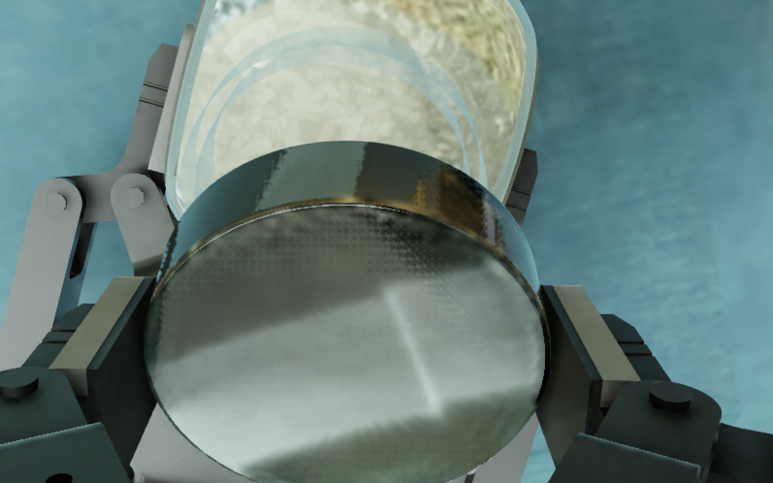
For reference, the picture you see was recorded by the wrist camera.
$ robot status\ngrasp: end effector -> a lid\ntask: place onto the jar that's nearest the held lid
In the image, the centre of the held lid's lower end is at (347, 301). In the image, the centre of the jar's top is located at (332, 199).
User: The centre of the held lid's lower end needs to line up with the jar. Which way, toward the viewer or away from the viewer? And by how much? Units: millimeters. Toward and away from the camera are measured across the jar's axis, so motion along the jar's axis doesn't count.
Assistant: 9 mm toward

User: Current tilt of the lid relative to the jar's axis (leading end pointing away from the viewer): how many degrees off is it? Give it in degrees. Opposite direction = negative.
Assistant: -11

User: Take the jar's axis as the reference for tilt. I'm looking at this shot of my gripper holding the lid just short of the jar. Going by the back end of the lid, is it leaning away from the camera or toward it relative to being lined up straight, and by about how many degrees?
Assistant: Away from the camera, 11°

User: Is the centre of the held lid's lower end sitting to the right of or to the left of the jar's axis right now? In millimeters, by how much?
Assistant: 5 mm right

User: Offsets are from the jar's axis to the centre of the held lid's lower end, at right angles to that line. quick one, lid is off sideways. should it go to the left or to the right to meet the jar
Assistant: to the left

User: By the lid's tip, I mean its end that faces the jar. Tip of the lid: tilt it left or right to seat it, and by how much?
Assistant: Right by 2°
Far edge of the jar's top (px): (318, 332)
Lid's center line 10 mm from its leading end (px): (346, 340)
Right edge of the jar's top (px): (487, 216)
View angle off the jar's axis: 23°
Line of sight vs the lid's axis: 40°
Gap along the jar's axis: 24 mm
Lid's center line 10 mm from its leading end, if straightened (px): (345, 331)
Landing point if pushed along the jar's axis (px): (352, 242)
